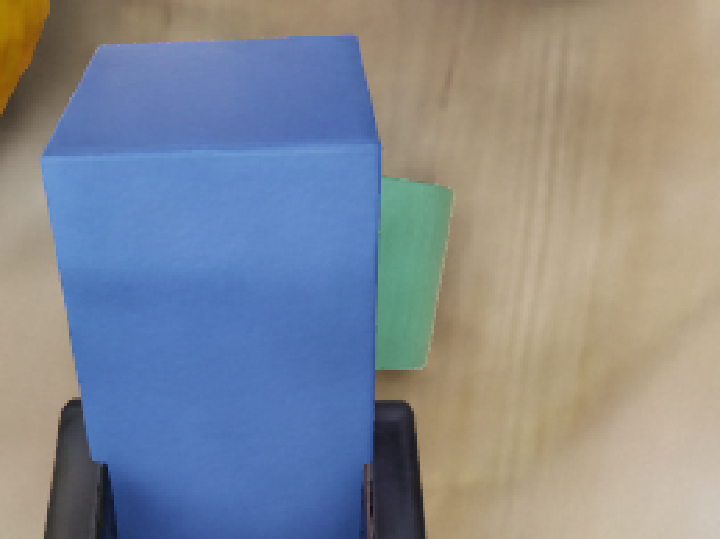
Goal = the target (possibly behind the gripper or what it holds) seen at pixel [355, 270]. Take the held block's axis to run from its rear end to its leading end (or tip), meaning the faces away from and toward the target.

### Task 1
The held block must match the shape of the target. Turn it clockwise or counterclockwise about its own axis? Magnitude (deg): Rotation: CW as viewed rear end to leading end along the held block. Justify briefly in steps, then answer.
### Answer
Across its leading end, its midline runs from (127, 271) to (354, 264)
Matched to the target, that would run from (126, 254) to (352, 281)
So it's rolled about 10° counterclockwise
Answer: 10° clockwise
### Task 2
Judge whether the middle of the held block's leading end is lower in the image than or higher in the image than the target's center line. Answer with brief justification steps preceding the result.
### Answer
Leading end at (240, 267), target at (355, 270)
Gap along the axis ≈ 21.9 mm
Pushed straight on, it lands at (240, 259)
Its miss has a component of 10.2 px toward the top of the picture
Scale that way ≈ 5.44 px/mm
Offset = 10.2 / 5.44 = 1.9 mm
Answer: higher
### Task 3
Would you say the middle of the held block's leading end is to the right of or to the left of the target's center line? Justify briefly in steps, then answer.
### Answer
Leading end at (240, 267), target at (355, 270)
Gap along the axis ≈ 21.9 mm
Pushed straight on, it lands at (240, 259)
Its miss has a component of 114.9 px left
Scale that way ≈ 5.46 px/mm
Offset = 114.9 / 5.46 = 21.0 mm
Answer: left
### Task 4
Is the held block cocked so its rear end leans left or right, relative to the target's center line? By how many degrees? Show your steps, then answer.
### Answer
Leading end at (240, 267)
30 mm back along its center line: (232, 383)
If it were straight, that would be at (238, 283)
The difference has a component of 6.0 px left
At about 7.64 px/mm, that's 6.0 / 7.64 = 0.8 mm
Its rear end leans asin(0.8 / 30) = 2° that way, so its leading end points right
Answer: 2° left
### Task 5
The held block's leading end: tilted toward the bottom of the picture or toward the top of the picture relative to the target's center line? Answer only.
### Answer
up
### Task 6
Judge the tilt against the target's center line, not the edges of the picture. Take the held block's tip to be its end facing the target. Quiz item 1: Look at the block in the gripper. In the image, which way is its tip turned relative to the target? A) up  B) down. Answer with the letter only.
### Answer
A
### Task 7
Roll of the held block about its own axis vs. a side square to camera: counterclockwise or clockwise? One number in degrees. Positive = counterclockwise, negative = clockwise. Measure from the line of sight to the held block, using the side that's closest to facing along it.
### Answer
6
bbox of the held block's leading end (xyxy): [96, 32, 357, 446]
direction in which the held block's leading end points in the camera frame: [0.04, -0.53, 0.85]
